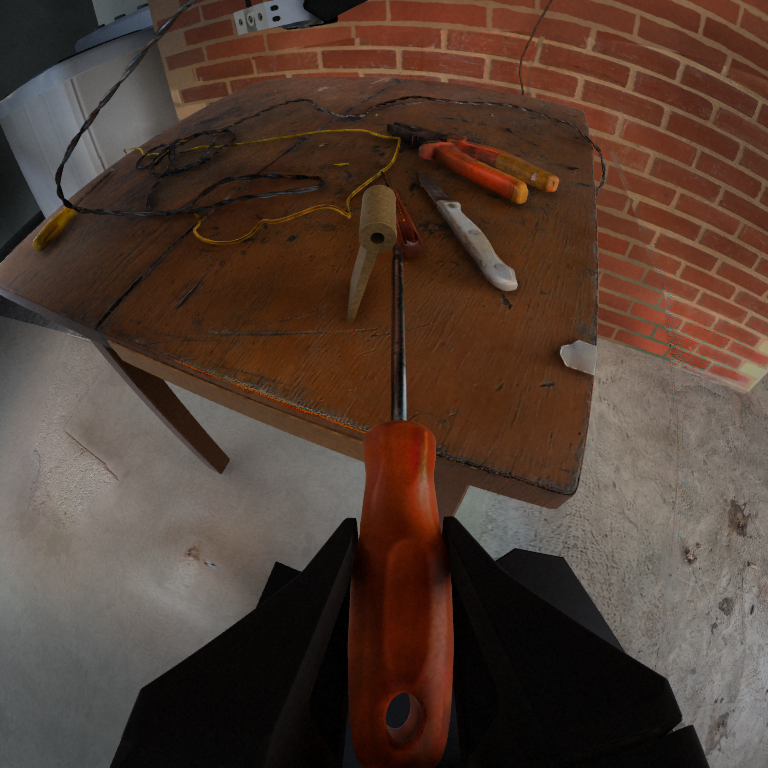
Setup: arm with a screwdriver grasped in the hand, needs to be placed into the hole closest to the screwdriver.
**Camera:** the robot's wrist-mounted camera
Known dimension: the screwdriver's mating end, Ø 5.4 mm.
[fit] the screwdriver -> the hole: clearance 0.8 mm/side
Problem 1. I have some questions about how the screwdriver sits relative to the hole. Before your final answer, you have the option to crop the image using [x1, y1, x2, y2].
[360, 210, 460, 310]
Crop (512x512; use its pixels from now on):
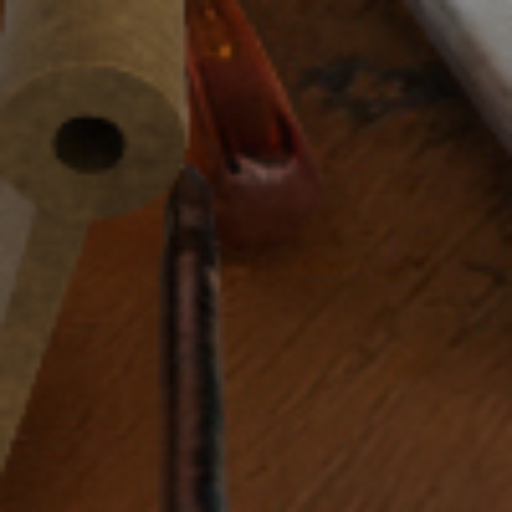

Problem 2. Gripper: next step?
Swing the screwdriver's back end 3.9 deg to the far side, pivoting on its leading end. Shift the screwdriver 9.4 mm left. Then slide it straight in.

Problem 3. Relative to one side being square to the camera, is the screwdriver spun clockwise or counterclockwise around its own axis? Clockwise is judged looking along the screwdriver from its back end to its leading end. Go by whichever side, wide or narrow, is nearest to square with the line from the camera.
Clockwise

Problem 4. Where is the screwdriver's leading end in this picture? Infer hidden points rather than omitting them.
(187, 166)

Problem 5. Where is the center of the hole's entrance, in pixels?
(89, 144)

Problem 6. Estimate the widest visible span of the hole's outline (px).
73 px

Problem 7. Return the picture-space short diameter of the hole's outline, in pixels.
58 px

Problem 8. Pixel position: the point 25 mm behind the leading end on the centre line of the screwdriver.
(191, 318)

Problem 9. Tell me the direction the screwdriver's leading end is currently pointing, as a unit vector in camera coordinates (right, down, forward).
[0.01, -0.79, 0.61]

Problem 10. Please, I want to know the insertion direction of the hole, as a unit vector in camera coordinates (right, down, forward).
[0.01, -0.83, 0.56]

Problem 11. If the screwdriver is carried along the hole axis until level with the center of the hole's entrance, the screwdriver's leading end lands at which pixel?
(186, 144)
